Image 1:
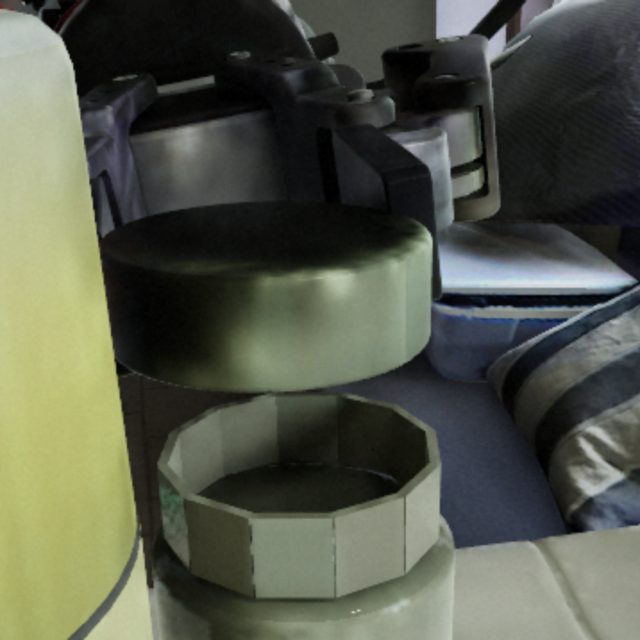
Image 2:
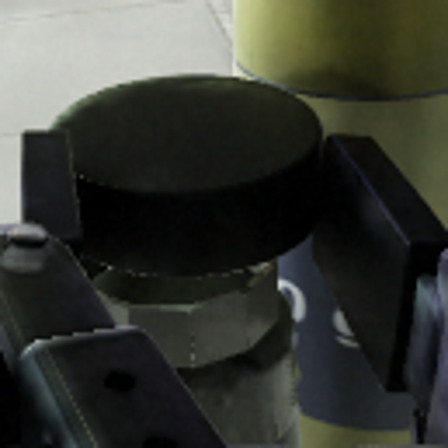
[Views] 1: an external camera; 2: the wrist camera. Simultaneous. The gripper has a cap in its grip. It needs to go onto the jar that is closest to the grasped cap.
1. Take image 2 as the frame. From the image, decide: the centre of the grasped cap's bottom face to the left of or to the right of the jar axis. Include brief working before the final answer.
Lower end at [184, 205], jar at [169, 248]
Gap along the axis ≈ 13.3 mm
Pushed straight on, it lands at [189, 274]
Its miss has a component of 17.8 px right
Scale that way ≈ 5.8 px/mm
Offset = 17.8 / 5.8 = 3.1 mm
So: right
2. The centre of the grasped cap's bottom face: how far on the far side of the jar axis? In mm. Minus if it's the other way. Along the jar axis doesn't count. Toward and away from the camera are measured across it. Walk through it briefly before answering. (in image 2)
Image 2: lower end at [184, 205], jar at [169, 248]
Image 1: lower end at [270, 334], jar at [298, 447]
Let g be the gap along the axis, d the offset away from image 2's camera, and s the offset to the right in image 2
s ≈ 3.1 mm
In image 2 it looks 6.9 mm out along the axis: 0.86 g + 0.52 d = 6.9
In image 1 it looks 15.7 mm out along the axis: 0.89 g - 0.45 d - 0.02 s = 15.7
Solving: g = 13.3 mm, d = -8.7 mm
So: -8.7
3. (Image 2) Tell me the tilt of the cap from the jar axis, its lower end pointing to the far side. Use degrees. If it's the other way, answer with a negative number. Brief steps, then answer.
If it were straight, the cap would be seen about 61° from end-on
It's seen about 60° from end-on
Its top leans 61 - 60 = 1° to the near side, so its lower end points to the far side
So: 1
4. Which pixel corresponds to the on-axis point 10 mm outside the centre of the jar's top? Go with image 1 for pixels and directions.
[296, 379]
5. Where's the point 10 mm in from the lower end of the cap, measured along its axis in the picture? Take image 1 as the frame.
[266, 264]
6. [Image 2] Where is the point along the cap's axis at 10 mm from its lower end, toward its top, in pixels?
[181, 151]
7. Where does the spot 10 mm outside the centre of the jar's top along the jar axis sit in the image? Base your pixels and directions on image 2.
[166, 198]
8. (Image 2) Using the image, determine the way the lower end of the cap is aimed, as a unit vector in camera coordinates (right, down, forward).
[0.12, 0.91, 0.40]
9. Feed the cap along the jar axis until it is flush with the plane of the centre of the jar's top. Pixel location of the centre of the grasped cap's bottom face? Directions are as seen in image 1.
[274, 421]
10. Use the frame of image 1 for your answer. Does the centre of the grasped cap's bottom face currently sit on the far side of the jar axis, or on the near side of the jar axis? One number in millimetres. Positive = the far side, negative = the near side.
8.6
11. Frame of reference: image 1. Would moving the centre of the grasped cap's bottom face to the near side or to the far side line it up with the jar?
near side
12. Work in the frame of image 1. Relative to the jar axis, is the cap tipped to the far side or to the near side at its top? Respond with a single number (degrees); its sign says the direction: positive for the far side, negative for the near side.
1
